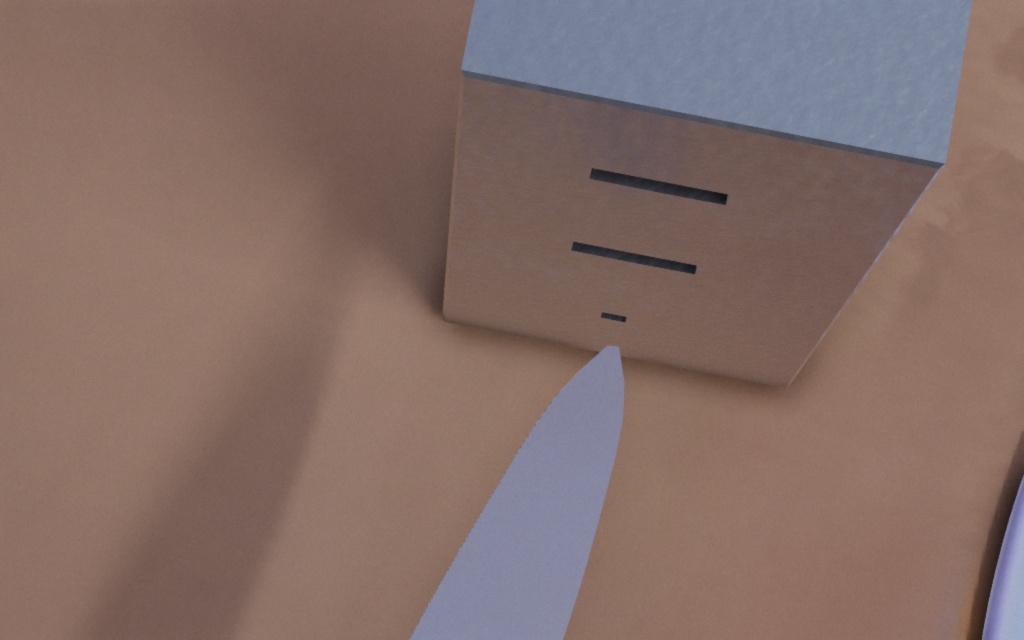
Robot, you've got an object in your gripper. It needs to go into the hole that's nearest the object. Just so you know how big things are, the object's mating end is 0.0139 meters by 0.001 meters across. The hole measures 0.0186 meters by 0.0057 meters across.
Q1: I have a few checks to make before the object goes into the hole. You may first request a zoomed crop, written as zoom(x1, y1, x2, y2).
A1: zoom(400, 140, 900, 640)
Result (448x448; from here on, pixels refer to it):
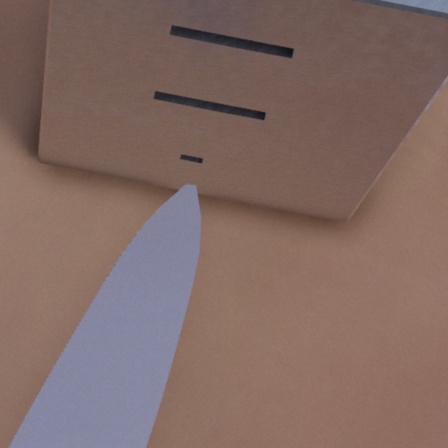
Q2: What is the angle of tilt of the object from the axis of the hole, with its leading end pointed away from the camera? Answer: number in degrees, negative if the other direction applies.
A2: +3.2
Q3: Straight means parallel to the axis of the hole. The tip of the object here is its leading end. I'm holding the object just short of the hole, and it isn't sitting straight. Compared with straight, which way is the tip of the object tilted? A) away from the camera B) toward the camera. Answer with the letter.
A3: A
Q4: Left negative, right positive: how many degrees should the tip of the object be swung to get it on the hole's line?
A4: -11.9°
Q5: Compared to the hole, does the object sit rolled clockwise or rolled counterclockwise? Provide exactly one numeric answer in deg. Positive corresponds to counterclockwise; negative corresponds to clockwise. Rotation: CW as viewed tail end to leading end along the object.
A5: -8.8
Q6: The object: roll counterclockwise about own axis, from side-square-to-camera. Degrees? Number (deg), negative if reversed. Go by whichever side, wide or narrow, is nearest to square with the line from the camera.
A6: -7.9
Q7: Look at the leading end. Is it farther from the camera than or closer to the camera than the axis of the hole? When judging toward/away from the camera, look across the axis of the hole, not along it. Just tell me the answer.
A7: Closer
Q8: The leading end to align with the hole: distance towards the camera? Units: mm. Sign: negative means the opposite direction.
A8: -10
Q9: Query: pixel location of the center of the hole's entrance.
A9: (210, 105)
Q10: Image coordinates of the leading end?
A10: (192, 184)
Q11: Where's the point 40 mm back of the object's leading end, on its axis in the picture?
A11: (95, 413)
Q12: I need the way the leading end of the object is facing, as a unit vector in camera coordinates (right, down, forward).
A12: [0.39, -0.89, 0.25]
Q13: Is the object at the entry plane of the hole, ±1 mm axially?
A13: No
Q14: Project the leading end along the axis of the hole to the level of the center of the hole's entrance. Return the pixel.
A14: (209, 90)
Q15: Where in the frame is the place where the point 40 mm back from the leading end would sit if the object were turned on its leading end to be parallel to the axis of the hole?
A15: (146, 431)
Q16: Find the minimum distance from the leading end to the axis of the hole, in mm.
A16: 10 mm
